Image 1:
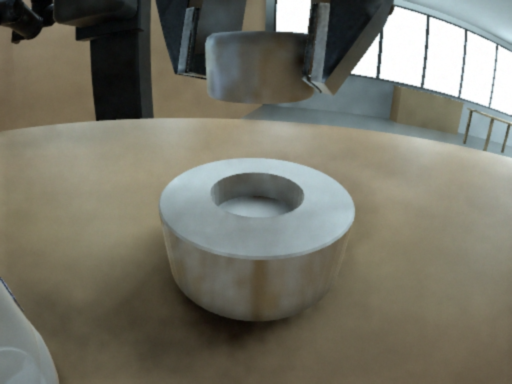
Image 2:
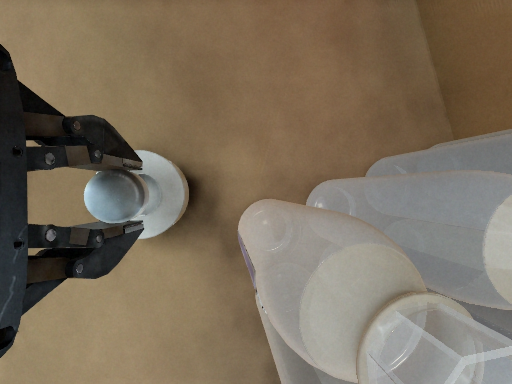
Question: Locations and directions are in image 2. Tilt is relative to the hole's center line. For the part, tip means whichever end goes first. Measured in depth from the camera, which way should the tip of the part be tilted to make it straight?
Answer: Toward the camera
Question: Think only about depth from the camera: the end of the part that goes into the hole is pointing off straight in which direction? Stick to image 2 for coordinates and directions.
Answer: Away from the camera
